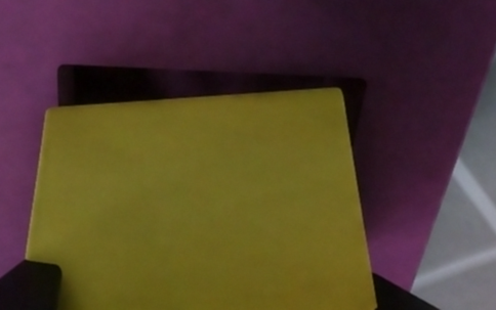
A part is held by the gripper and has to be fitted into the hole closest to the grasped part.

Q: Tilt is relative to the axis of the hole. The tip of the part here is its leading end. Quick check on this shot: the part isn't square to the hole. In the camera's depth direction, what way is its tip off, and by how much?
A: Toward the camera, 2.7°

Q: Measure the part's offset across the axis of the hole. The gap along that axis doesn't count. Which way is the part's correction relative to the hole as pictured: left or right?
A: Left

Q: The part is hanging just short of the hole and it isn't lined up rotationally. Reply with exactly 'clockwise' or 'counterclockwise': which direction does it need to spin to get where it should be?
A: clockwise

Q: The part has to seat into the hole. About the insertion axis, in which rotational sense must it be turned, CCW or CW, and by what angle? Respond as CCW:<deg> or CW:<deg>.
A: CW:10.4
